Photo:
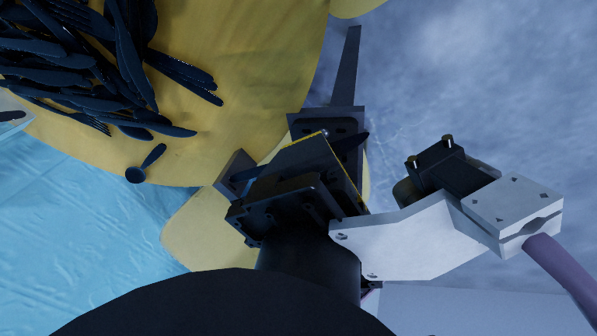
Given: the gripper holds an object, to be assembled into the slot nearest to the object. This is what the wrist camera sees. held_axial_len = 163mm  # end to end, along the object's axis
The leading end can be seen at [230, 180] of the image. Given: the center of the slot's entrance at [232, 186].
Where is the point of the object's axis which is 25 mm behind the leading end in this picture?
[246, 175]

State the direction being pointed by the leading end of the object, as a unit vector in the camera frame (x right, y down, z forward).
[-0.84, 0.23, 0.50]

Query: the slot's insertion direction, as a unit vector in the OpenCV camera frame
[-0.79, 0.29, 0.54]

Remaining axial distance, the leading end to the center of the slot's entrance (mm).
0.4 mm

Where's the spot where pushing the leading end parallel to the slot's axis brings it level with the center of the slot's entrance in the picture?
[230, 180]

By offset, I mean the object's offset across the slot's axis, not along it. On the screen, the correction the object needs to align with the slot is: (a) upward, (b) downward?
(b) downward

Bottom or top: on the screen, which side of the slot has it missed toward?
top

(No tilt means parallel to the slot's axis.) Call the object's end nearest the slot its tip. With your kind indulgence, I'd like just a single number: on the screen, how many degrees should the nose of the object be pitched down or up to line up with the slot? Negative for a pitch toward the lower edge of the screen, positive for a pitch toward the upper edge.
-4°

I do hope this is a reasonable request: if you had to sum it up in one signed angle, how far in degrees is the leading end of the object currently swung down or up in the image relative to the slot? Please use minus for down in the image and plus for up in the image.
+4°

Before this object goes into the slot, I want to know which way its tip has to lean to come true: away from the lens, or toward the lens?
Away from the lens

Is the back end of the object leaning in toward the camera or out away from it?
away
